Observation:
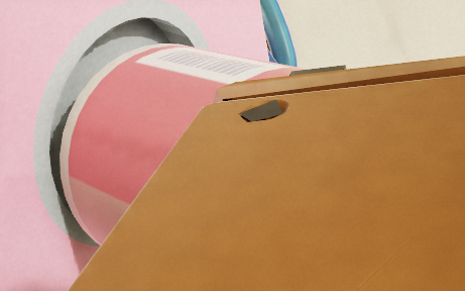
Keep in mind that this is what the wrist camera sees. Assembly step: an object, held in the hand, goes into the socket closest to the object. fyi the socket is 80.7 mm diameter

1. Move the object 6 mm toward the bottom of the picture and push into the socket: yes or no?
No. That move goes the wrong way. Tilt the object's back end 20 deg further from the camera, pivoting on its leading end. Move the object 6 mm toward the top of the picture. Then guide it straight in.

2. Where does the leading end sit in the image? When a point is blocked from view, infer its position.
[169, 156]

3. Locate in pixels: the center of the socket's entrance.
[138, 128]

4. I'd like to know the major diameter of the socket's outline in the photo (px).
220 px

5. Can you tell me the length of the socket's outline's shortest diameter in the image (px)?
147 px

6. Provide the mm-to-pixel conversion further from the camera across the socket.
1.8

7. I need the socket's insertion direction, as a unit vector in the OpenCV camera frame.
[-0.89, -0.34, 0.31]

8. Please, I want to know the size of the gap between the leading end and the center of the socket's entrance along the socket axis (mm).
17 mm

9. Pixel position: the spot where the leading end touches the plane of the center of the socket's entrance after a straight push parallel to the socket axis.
[132, 142]
